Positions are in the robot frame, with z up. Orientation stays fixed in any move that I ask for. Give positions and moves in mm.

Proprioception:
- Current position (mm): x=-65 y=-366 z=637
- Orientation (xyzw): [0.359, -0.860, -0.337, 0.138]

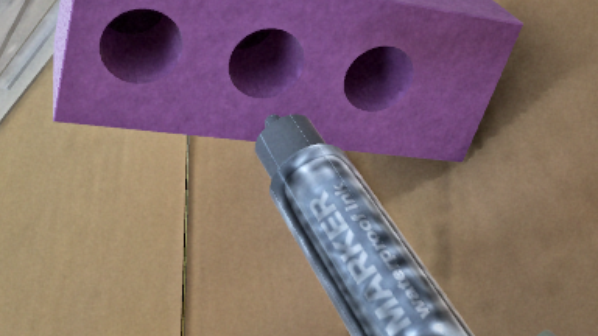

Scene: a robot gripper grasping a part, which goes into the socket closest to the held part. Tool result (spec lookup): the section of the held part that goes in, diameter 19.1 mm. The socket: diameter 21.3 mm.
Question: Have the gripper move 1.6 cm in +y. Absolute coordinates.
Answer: x=-65 y=-350 z=637
